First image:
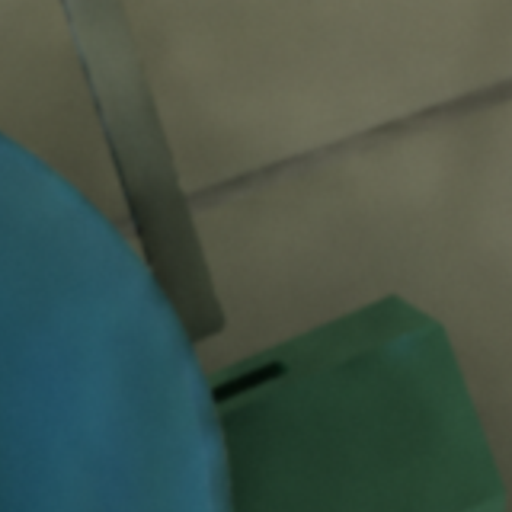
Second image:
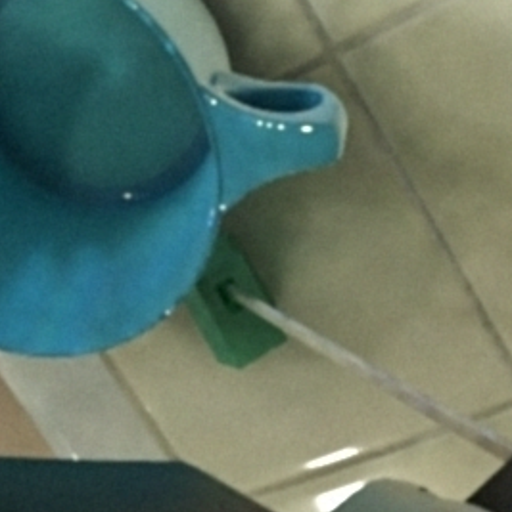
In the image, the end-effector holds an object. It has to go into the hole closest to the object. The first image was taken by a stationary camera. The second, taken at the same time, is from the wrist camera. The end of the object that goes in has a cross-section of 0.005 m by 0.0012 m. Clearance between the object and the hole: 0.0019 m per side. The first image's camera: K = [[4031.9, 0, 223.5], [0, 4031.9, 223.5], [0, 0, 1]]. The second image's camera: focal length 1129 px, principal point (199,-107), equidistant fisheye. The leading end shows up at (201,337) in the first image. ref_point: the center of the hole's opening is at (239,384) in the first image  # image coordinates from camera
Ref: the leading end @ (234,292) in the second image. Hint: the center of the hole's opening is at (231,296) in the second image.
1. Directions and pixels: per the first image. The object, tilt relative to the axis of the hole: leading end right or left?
left
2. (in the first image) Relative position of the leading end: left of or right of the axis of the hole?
left
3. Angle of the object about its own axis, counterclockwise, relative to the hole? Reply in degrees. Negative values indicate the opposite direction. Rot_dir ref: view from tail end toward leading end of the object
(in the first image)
6.9
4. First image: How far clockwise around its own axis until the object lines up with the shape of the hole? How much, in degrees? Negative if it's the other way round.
6.9
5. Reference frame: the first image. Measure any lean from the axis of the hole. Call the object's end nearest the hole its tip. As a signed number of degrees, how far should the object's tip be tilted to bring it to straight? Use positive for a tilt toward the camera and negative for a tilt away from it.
+7.4°
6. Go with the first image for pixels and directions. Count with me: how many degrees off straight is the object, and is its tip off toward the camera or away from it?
7.4 degrees, away from the camera.
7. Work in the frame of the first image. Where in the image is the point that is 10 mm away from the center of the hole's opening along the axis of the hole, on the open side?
(198,280)
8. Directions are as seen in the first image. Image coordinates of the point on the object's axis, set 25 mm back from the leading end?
(118,73)
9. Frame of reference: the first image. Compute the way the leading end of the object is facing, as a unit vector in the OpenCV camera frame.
[0.28, 0.90, 0.34]
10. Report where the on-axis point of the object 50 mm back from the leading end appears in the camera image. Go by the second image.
(300,333)
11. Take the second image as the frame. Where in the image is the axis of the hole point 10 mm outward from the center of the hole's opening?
(246,298)
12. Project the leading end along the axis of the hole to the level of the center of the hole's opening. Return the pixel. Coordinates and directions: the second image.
(226,291)
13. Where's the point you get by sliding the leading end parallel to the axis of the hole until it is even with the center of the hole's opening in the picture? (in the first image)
(223,393)
